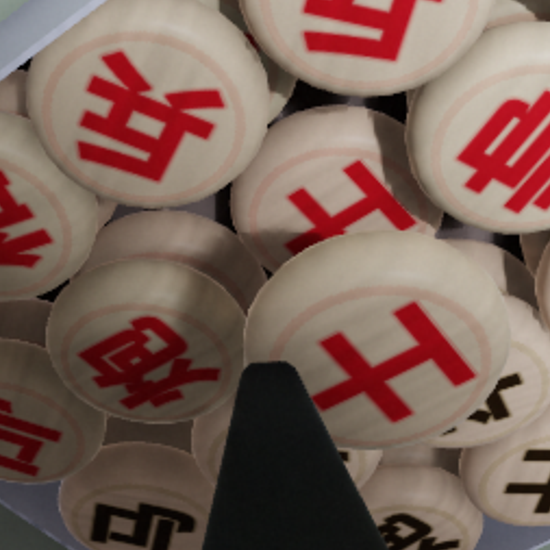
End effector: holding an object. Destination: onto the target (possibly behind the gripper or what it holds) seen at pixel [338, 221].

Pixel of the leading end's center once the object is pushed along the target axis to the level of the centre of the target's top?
(364, 188)
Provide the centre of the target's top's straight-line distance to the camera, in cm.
13.5 cm
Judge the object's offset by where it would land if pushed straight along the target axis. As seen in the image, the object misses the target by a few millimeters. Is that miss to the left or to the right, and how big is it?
To the right, 3.4 mm
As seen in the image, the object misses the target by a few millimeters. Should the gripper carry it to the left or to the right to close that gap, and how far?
To the left, 3.4 mm
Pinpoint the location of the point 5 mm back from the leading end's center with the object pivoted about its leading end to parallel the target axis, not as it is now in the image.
(377, 353)
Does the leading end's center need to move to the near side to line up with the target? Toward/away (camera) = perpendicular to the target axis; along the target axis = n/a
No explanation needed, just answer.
no
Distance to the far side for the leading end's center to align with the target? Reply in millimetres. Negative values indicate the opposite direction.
+4.8
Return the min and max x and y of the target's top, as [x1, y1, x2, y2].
[236, 138, 440, 295]
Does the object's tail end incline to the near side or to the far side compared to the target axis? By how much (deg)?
3 deg to the near side
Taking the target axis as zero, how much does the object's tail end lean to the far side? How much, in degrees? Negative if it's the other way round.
-3
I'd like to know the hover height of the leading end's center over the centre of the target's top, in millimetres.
22.4
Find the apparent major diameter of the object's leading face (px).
244
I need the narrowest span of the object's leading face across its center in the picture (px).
181
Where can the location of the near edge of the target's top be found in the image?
(332, 137)
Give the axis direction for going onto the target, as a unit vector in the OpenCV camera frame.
[0.02, -0.47, 0.88]
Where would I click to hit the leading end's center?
(374, 319)
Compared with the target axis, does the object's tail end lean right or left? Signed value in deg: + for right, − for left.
+1
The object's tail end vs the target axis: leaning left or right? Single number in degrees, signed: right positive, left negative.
+1
